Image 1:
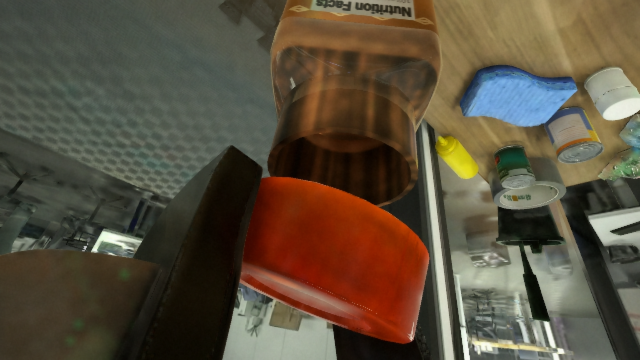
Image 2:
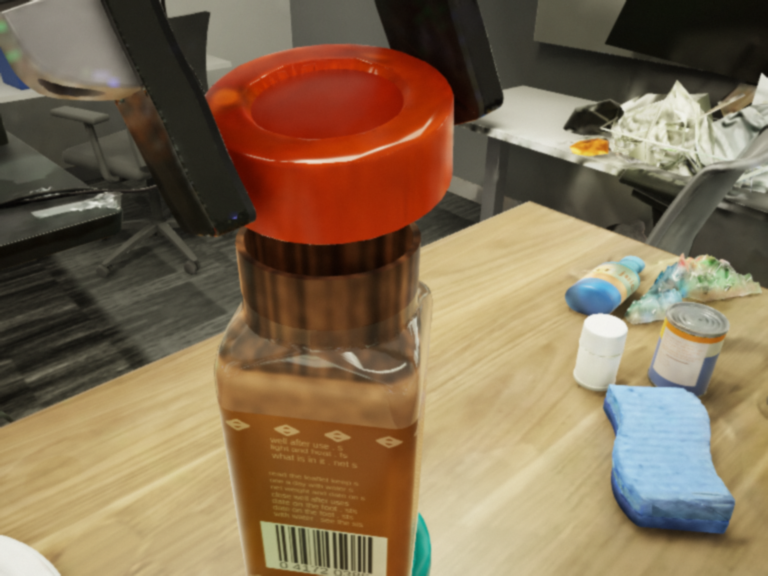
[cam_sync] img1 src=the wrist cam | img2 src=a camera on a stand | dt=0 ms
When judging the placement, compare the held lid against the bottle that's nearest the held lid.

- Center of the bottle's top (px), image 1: [339, 178]
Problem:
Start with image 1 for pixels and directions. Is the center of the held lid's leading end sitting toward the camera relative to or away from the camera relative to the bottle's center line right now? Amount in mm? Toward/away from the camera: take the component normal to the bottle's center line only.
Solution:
Away, 1.8 mm
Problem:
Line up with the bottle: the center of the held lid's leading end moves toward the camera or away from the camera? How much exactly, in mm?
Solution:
Toward, 1.8 mm
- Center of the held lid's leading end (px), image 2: [333, 169]
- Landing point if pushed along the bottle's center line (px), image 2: [335, 238]
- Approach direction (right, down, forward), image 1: [0.12, -0.85, 0.51]
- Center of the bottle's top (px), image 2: [328, 234]
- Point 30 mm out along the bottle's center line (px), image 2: [322, 83]
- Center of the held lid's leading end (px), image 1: [326, 234]
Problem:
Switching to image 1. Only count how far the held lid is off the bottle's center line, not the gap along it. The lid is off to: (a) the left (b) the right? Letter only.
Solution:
a
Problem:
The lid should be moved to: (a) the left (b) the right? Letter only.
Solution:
b
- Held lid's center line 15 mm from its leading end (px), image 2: [325, 95]
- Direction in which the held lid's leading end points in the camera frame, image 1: [0.34, -0.80, 0.50]
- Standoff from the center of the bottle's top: 14.6 mm
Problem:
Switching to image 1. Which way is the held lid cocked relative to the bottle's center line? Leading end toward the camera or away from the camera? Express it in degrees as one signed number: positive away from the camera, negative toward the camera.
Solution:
1.0
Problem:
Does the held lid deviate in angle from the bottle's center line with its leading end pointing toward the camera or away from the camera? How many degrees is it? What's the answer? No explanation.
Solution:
Away, 1.0°
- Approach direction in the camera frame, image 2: [-0.01, 0.85, 0.52]
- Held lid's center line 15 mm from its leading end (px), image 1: [302, 301]
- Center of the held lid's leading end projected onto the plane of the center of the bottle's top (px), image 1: [332, 181]
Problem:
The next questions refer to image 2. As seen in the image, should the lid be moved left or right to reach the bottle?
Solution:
Left
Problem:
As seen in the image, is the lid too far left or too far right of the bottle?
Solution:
Too far right
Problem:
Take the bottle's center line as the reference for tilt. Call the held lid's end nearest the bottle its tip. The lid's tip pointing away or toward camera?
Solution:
away
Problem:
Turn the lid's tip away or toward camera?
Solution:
toward
